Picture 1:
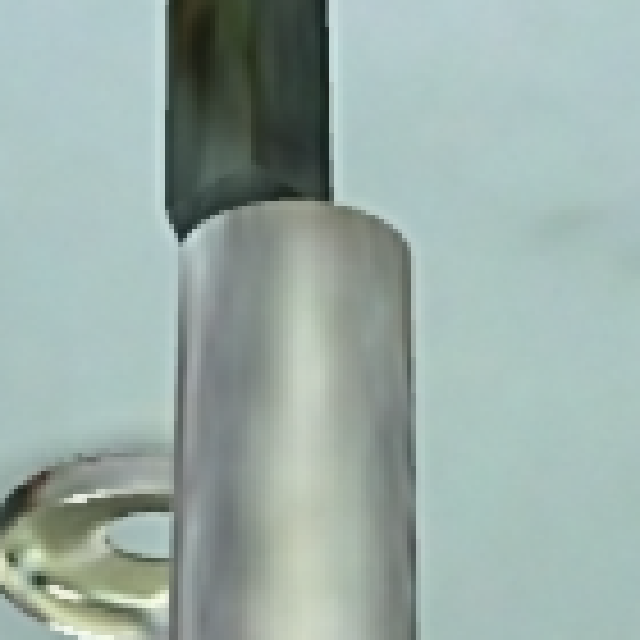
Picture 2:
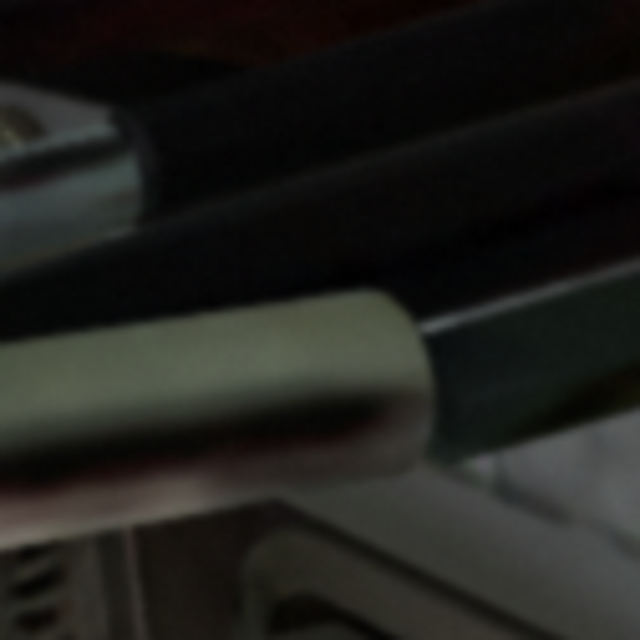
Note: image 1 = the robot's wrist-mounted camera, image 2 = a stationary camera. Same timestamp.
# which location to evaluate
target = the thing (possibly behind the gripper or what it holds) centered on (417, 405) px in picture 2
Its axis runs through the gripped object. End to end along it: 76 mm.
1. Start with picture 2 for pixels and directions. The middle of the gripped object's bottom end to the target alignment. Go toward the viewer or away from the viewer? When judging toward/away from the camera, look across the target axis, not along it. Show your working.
Picture 2: leading end at [377, 383], target at [417, 405]
Picture 1: leading end at [295, 259], target at [247, 227]
Let g be the gap along the axis, d the offset away from picture 2's camera, and s the offset downward in picture 2
s ≈ -2.1 mm
In picture 2 it looks 2.0 mm out along the axis: 0.84 g + 0.55 d = 2.0
In picture 1 it looks 2.6 mm across the axis (right is positive): 0.98 d - 0.21 s = 2.6
Solving: g = 0.9 mm, d = 2.2 mm
=> Toward

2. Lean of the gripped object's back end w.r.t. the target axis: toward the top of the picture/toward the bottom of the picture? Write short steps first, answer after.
Leading end at [377, 383]
20 mm back along its center line: [105, 429]
If it were straight, that would be at [111, 460]
The difference has a component of 31.3 px toward the top of the picture
At about 16.04 px/mm, that's 31.3 / 16.04 = 2.0 mm
Its back end leans asin(2.0 / 20) = 6° that way, so its leading end points toward the bottom of the picture
=> Up
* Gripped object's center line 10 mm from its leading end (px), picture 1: [294, 428]
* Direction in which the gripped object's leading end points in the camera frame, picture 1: [0.00, -0.92, 0.38]
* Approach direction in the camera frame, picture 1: [0.01, -0.88, 0.47]
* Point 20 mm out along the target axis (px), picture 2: [149, 484]
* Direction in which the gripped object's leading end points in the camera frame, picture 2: [0.92, -0.14, 0.36]
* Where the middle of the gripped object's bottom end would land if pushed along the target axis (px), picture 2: [389, 380]
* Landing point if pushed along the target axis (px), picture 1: [295, 246]

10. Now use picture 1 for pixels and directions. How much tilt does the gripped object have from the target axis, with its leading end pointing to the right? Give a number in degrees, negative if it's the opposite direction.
0

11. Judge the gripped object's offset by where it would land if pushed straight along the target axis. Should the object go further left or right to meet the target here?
left
